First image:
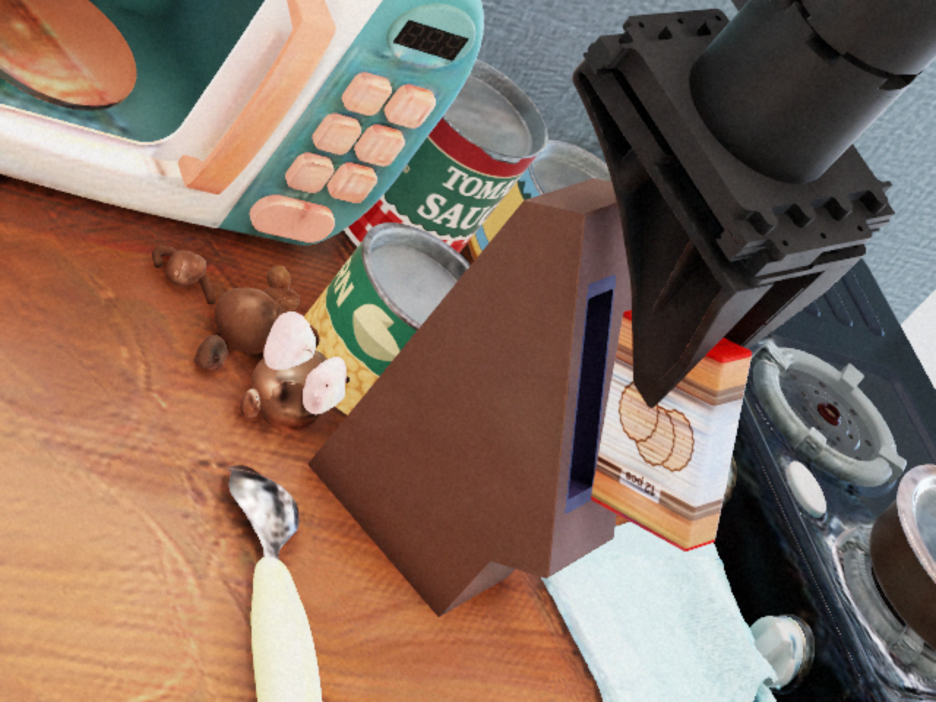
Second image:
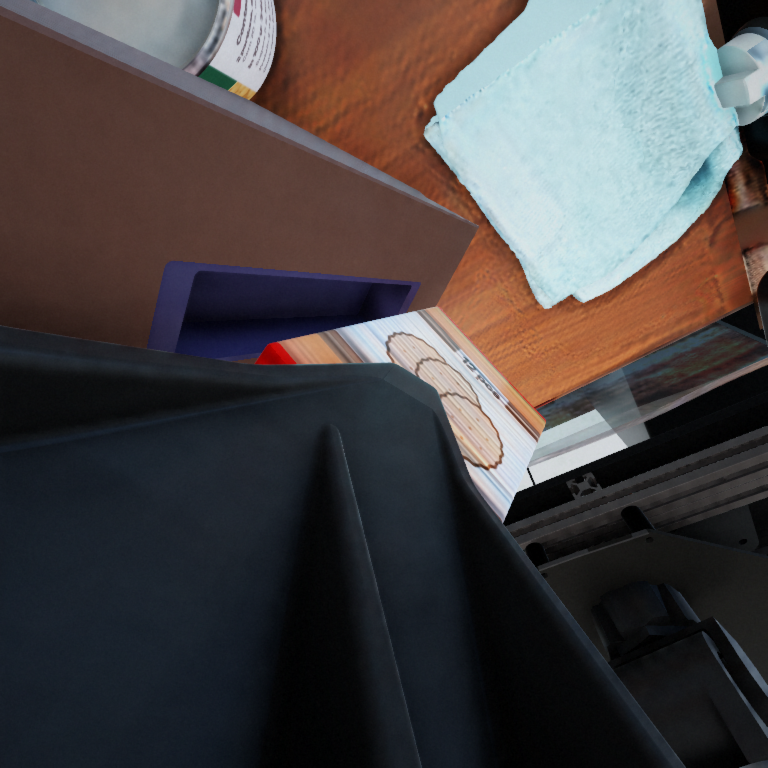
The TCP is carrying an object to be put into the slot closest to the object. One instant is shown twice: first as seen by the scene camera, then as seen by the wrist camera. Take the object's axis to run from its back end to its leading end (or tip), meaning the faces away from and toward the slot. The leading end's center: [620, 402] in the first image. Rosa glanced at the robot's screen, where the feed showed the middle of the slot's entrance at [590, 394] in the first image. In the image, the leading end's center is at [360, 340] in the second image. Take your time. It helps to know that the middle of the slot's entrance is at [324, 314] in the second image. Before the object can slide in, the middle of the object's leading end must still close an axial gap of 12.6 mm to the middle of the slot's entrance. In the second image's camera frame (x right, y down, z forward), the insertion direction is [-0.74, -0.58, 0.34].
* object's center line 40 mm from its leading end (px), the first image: [702, 444]
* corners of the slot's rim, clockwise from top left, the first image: [588, 298], [613, 288], [592, 486], [567, 500]
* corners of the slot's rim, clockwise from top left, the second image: [195, 270], [412, 285], [387, 335], [171, 364]
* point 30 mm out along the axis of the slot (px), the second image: [414, 382]
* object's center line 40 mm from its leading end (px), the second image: [472, 467]
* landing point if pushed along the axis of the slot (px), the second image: [324, 313]
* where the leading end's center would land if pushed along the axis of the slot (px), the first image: [590, 394]
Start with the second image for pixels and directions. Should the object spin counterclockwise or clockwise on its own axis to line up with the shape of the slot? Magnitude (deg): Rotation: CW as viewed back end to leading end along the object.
clockwise, 1°
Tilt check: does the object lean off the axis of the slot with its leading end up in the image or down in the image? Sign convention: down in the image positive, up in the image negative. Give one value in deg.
-11
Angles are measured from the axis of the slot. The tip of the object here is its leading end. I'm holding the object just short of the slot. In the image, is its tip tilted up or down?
Up
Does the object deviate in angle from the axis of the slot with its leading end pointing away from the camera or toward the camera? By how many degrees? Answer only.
toward, 11°
